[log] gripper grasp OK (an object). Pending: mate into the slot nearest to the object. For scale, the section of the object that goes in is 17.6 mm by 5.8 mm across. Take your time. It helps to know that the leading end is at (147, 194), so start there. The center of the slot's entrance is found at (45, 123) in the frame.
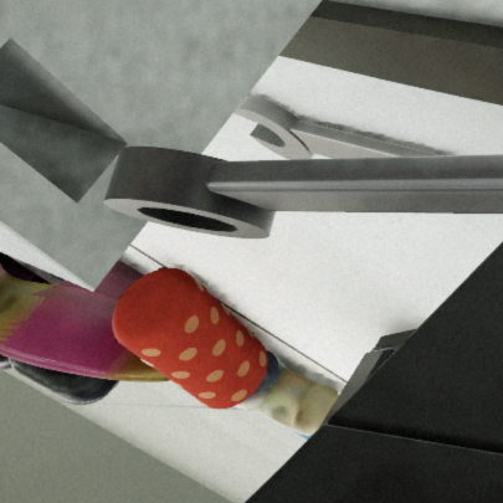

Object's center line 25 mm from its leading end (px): (292, 193)
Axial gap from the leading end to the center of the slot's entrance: 22.7 mm
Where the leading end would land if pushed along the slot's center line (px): (39, 158)
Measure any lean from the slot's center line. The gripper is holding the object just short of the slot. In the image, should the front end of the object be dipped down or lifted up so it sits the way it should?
up
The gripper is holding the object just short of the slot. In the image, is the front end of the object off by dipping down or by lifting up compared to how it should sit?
down
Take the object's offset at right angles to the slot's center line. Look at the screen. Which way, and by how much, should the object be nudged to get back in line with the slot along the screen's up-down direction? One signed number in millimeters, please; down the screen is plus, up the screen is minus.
-4.4 mm
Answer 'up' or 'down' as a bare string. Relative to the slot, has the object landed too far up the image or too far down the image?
down
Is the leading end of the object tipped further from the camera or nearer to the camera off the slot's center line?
Further
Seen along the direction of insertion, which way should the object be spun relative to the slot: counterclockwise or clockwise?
It should be spun clockwise.
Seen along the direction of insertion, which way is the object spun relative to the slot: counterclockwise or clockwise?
It's spun counterclockwise.
